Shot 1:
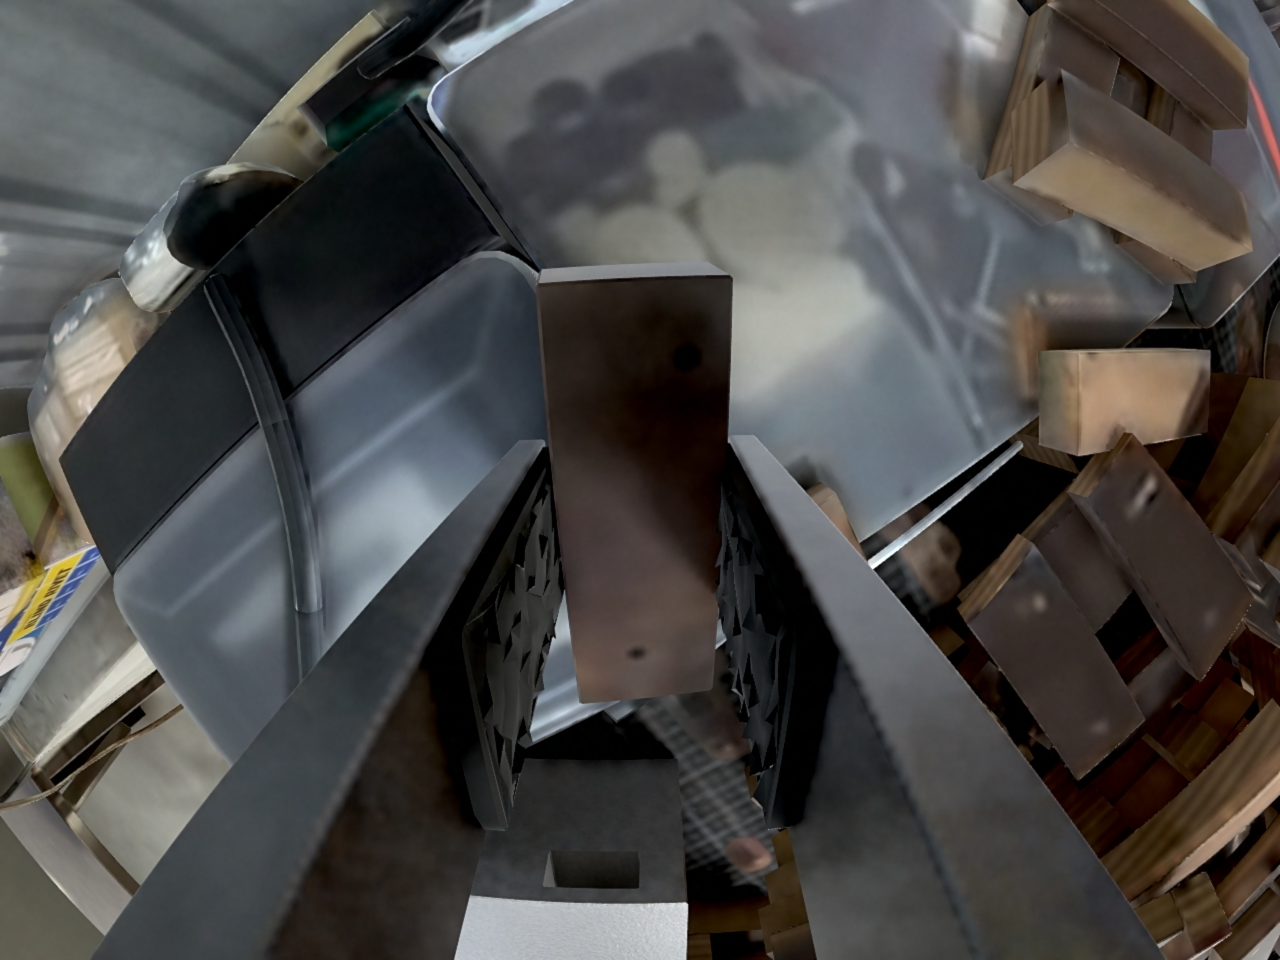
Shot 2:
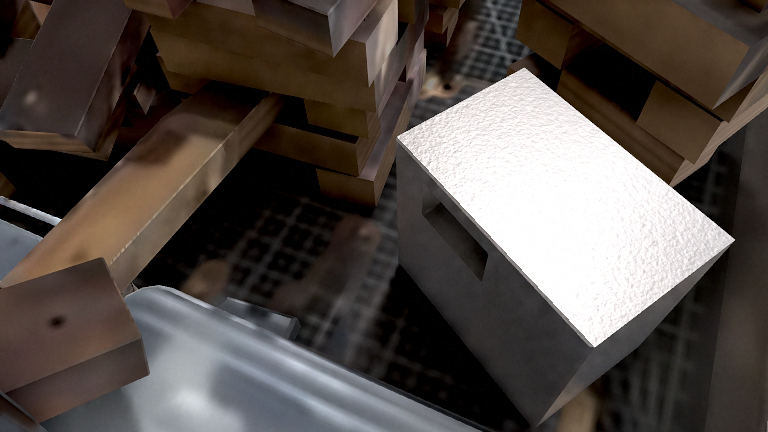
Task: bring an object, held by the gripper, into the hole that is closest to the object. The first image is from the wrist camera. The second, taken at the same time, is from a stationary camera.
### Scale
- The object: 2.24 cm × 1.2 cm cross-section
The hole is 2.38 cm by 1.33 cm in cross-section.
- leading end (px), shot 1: (642, 673)
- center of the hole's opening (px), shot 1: (592, 869)
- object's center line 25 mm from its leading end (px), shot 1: (638, 558)
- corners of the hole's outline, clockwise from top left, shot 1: (549, 850), (639, 851), (639, 888), (542, 886)
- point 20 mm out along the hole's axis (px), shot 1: (586, 815)
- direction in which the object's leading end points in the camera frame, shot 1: [0.02, 0.88, 0.47]
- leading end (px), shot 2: (126, 313)
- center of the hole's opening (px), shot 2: (452, 232)
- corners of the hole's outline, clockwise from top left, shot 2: (423, 182), (488, 253), (481, 282), (421, 214)
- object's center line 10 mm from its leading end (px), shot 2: (69, 335)
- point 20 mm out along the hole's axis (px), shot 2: (382, 276)
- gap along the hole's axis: 68.7 mm
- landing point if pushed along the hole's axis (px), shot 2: (416, 151)
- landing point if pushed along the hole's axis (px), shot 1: (650, 914)
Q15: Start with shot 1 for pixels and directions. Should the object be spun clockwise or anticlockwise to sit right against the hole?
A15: clockwise
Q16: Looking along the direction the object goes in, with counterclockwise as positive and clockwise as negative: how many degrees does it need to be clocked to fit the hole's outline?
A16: -7°
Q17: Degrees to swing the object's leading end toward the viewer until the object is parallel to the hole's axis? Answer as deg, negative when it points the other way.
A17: 16
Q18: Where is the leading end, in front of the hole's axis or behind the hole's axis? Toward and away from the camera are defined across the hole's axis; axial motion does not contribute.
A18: in front
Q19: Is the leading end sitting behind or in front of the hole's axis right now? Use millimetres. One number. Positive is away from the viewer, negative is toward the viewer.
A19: -16.6
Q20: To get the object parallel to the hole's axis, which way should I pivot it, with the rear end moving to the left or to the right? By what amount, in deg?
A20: 1 degree right
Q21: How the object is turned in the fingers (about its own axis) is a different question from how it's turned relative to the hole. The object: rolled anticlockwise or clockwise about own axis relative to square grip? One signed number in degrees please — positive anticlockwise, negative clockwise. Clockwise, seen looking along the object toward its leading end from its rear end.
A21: 7
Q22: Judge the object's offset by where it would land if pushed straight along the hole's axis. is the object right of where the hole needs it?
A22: yes
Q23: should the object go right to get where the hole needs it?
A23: no
